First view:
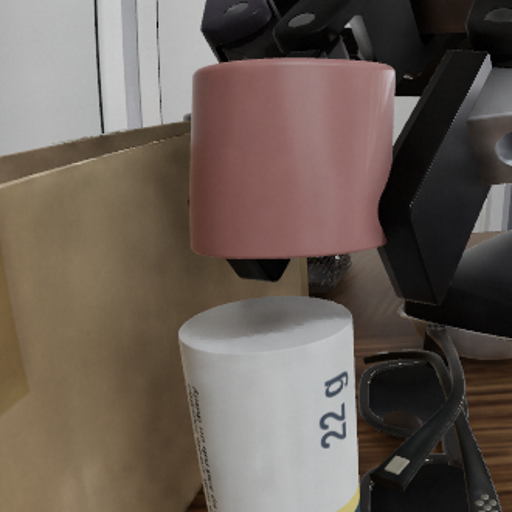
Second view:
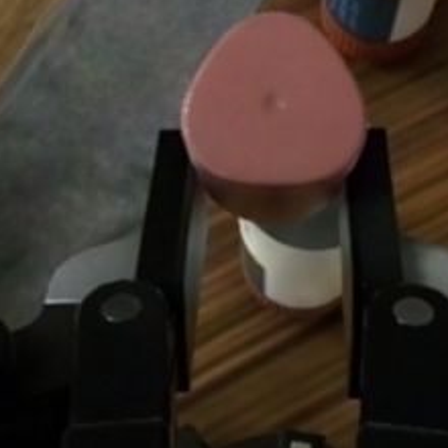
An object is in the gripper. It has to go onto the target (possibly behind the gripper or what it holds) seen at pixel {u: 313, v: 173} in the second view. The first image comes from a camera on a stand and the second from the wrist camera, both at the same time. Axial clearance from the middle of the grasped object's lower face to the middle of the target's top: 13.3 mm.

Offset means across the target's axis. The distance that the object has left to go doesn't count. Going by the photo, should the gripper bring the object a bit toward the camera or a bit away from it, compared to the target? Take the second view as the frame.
A bit toward the camera, 1.3 mm.
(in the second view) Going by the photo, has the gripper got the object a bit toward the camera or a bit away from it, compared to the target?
A bit away from the camera, 1.3 mm.
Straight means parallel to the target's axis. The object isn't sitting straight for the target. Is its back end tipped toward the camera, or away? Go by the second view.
Toward
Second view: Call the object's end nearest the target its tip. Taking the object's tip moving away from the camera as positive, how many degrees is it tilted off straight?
3°
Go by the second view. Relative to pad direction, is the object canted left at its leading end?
Yes
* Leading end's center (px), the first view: (290, 241)
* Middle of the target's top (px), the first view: (264, 320)
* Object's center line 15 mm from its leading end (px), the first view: (288, 135)
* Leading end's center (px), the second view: (272, 140)
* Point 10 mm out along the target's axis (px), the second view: (315, 158)
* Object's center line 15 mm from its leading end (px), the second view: (273, 118)
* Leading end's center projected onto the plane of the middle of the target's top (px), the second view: (272, 162)
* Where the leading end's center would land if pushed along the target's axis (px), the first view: (296, 330)
